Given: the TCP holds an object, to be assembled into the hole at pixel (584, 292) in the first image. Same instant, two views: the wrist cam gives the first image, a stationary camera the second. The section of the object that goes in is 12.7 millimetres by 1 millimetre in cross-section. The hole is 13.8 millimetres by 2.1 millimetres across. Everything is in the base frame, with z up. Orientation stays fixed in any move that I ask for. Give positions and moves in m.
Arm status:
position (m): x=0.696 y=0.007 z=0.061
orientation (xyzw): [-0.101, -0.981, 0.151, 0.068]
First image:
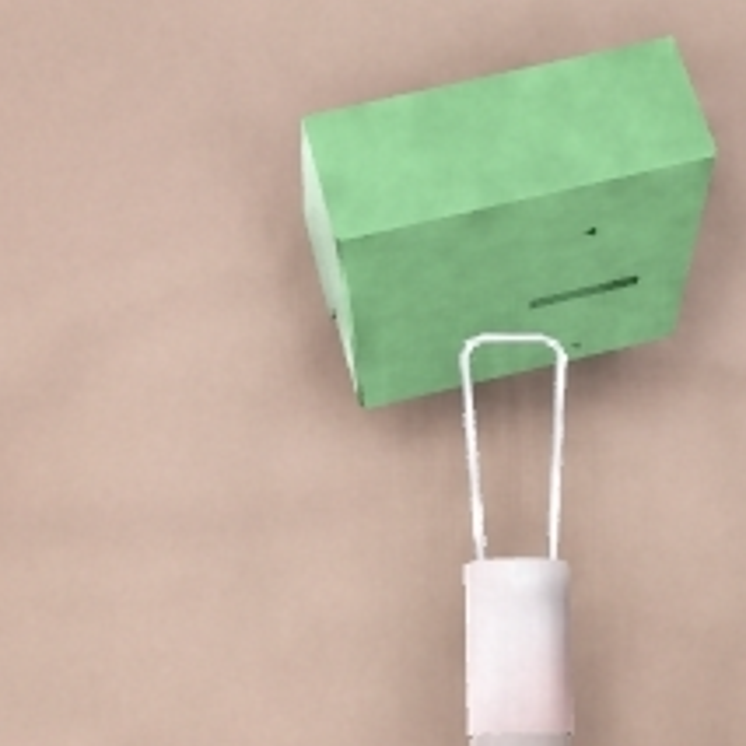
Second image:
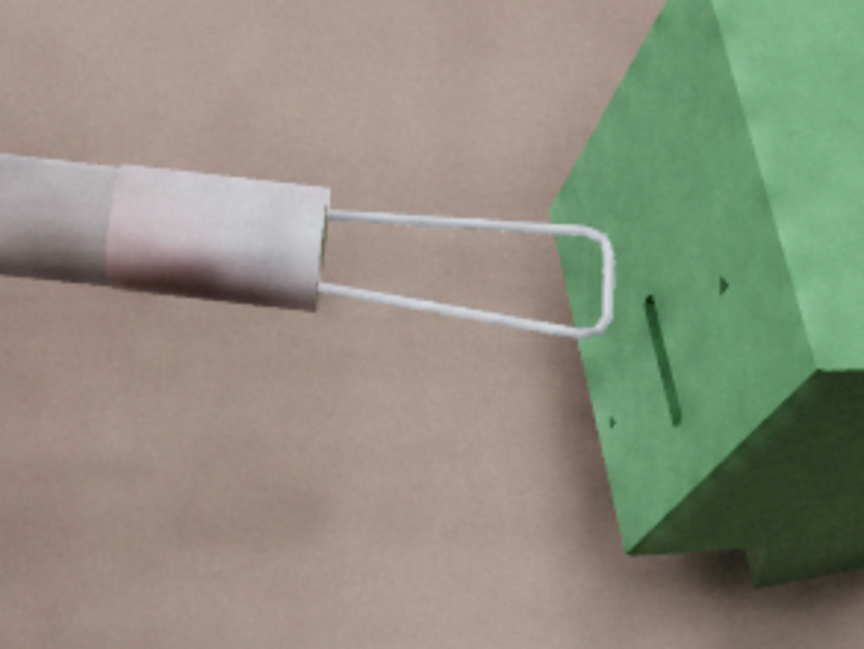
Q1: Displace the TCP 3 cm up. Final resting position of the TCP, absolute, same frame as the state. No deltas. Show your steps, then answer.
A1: Now at x=0.696 y=0.007 z=0.061
Move by x=0.000 y=0.000 z=0.030
x: 0.696 + 0.000 = 0.696
y: 0.007 + 0.000 = 0.007
z: 0.061 + 0.030 = 0.091
=> x=0.696 y=0.007 z=0.091
